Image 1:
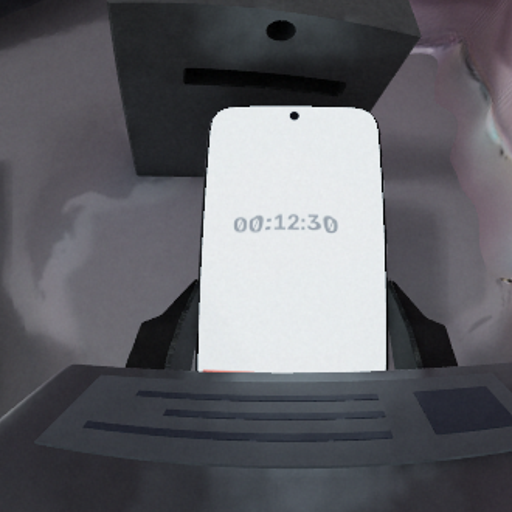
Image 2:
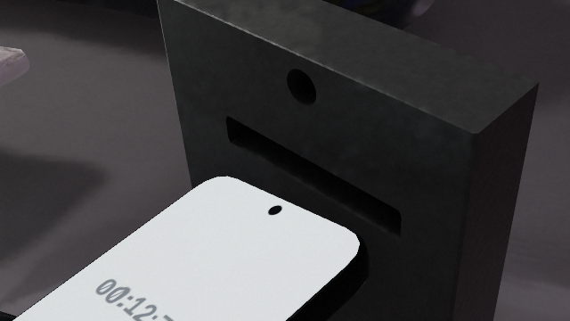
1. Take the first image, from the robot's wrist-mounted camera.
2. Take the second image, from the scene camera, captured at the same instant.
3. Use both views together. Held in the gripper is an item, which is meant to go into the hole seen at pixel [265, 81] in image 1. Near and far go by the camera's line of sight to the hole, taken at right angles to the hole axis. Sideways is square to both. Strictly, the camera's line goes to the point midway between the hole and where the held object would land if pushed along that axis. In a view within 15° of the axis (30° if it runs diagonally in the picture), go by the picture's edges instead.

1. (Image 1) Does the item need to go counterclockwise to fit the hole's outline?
No

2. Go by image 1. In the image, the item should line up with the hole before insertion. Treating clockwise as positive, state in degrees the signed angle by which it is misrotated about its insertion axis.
-14°

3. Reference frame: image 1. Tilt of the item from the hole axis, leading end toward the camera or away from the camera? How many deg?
Toward, 5 degrees

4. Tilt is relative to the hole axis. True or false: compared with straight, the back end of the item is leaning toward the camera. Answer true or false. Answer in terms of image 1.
false

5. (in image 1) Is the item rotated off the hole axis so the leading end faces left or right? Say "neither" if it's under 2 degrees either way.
Right

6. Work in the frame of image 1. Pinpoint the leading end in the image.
(294, 109)

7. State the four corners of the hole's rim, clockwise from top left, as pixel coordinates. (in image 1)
(183, 67), (348, 82), (340, 97), (182, 84)

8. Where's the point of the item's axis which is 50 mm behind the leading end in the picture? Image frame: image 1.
(293, 222)

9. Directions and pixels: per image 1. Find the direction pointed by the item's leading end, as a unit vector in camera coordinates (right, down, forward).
[0.02, -0.98, 0.18]

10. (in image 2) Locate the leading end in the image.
(295, 210)

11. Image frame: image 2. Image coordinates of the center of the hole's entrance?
(305, 172)

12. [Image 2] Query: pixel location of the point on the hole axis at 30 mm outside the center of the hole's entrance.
(234, 224)

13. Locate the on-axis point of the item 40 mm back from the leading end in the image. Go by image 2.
(186, 299)

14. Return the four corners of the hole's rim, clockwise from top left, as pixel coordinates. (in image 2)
(225, 114), (401, 212), (400, 241), (228, 141)

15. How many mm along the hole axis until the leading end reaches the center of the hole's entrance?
16.4 mm

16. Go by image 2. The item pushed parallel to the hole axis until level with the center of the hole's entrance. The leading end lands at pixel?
(332, 182)

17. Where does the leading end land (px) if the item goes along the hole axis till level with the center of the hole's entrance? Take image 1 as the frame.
(291, 80)
